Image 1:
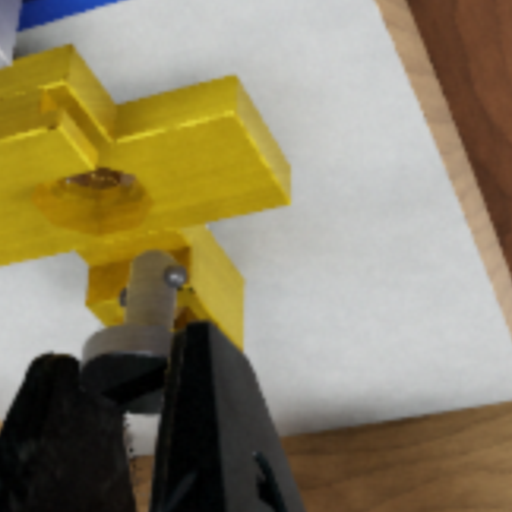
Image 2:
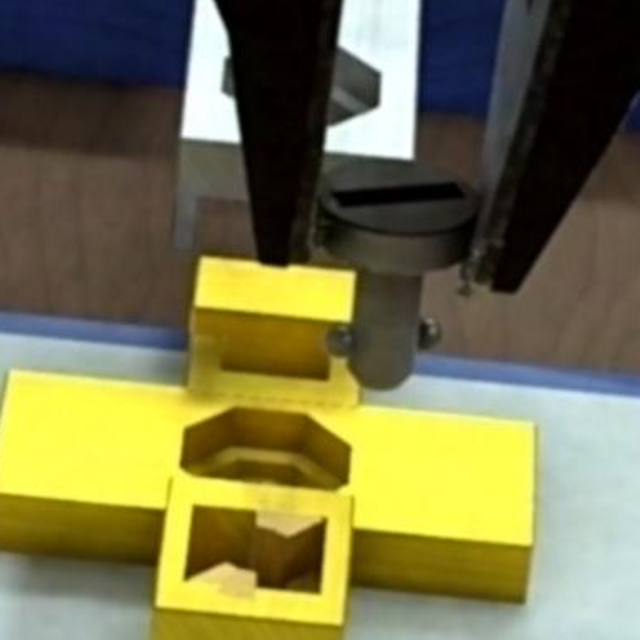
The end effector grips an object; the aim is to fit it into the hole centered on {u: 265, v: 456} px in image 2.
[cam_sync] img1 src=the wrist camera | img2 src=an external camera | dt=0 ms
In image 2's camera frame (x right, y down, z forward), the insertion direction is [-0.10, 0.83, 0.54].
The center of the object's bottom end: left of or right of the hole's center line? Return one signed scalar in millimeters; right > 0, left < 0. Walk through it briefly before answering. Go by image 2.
Leading end at (378, 381), hole at (265, 456)
Gap along the axis ≈ 9.9 mm
Pushed straight in, it lands at (367, 476)
Its miss has a component of 103.6 px right
Scale that way ≈ 11.33 px/mm
Offset = 103.6 / 11.33 = 9.1 mm
=> 9.1
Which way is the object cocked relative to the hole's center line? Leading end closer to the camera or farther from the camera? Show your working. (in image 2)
If it were straight, the object would be seen about 57° from end-on
It's seen about 61° from end-on
Its rear end leans 61 - 57 = 4° farther from the camera, so its leading end points closer to the camera
=> Closer
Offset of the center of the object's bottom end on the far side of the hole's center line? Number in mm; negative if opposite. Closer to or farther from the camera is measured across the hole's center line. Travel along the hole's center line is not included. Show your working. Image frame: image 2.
Image 2: leading end at (378, 381), hole at (265, 456)
Image 1: leading end at (155, 258), hole at (92, 201)
Let g be the gap along the axis, d the offset away from image 2's camera, and s the offset to the right in image 2
s ≈ 9.1 mm
In image 2 it looks 7.4 mm out along the axis: 0.83 g + 0.55 d - 0.01 s = 7.4
In image 1 it looks 6.1 mm out along the axis: 0.82 g - 0.5 d - 0.3 s = 6.1
Solving: g = 9.9 mm, d = -1.4 mm
=> -1.4
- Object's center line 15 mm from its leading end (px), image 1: (143, 361)
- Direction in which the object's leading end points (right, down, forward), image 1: [0.09, -0.78, 0.62]
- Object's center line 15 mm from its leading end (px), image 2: (394, 229)
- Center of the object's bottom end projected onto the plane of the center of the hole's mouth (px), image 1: (160, 193)
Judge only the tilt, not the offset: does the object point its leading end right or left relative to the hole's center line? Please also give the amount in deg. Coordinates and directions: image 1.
Right, 2°
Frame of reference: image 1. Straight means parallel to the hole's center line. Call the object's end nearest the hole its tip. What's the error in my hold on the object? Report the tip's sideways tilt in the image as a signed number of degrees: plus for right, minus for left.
2°
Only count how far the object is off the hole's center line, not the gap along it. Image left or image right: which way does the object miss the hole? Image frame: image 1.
Image right
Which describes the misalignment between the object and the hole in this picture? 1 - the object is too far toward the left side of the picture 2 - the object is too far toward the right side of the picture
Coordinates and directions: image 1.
2
